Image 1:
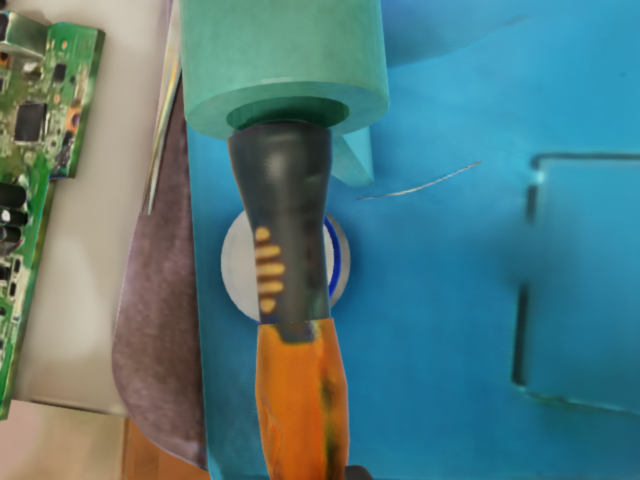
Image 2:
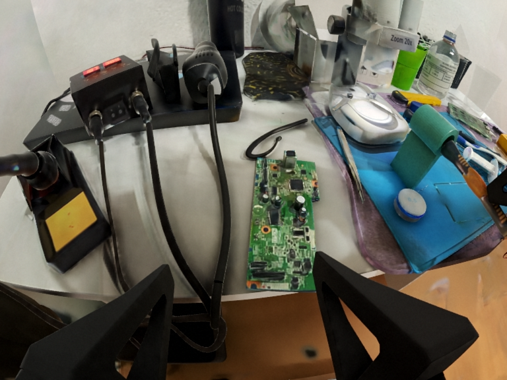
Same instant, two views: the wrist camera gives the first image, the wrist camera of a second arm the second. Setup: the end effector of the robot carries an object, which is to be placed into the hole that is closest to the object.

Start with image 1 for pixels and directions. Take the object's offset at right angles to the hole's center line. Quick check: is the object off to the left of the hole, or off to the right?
It's off to the left.

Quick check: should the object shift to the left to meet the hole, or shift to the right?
It should shift to the right.

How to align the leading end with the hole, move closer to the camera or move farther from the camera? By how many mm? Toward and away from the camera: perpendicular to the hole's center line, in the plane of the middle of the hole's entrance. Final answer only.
Closer, 3 mm

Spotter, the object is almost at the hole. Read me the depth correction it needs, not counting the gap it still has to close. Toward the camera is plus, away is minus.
+3 mm

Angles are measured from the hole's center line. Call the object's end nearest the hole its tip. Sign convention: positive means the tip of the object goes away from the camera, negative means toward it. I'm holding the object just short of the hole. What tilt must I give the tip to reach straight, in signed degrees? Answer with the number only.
2

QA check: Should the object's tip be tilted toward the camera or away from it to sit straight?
The tip should be tilted 2° away from the camera.

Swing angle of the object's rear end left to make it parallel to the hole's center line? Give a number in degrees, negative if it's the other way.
1
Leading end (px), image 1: (279, 127)
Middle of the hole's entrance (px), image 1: (288, 117)
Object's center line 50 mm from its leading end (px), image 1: (304, 420)
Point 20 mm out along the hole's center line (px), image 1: (297, 234)
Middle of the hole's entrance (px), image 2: (447, 143)
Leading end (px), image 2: (445, 145)
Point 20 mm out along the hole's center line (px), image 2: (460, 157)
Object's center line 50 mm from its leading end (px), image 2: (477, 185)
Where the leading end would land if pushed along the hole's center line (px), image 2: (445, 145)
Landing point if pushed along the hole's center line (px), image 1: (278, 123)
